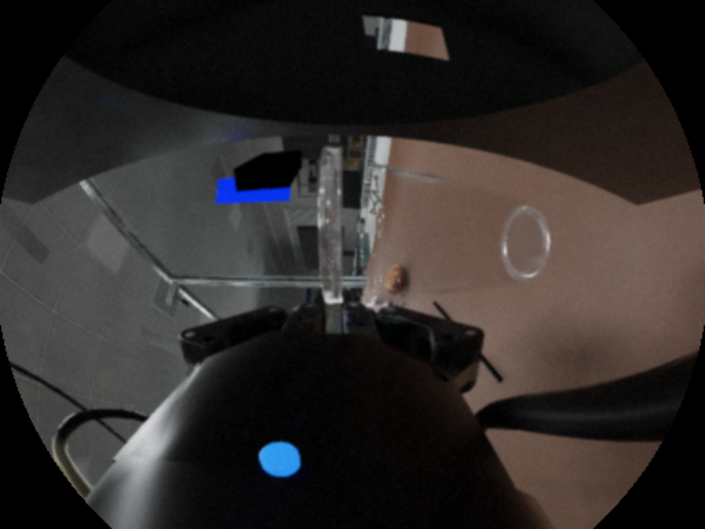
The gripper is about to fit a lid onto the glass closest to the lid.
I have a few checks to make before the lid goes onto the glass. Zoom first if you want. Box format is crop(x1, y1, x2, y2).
crop(190, 30, 540, 380)
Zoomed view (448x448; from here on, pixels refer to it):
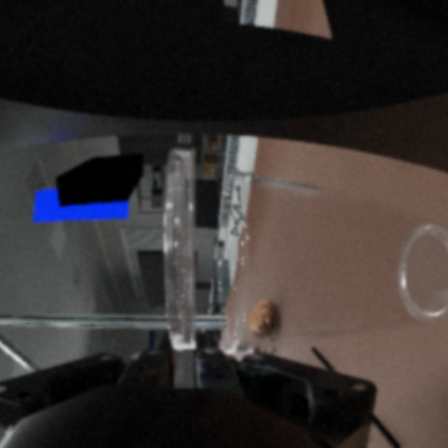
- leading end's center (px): (195, 248)
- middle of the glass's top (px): (226, 261)
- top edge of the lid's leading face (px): (195, 151)
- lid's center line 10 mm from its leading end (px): (176, 248)
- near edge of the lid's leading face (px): (196, 245)
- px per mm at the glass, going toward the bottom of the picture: 1.9
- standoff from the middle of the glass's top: 16.4 mm
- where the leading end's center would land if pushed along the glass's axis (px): (228, 248)
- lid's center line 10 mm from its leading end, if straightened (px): (176, 248)
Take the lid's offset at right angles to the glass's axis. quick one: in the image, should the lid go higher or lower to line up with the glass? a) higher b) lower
b
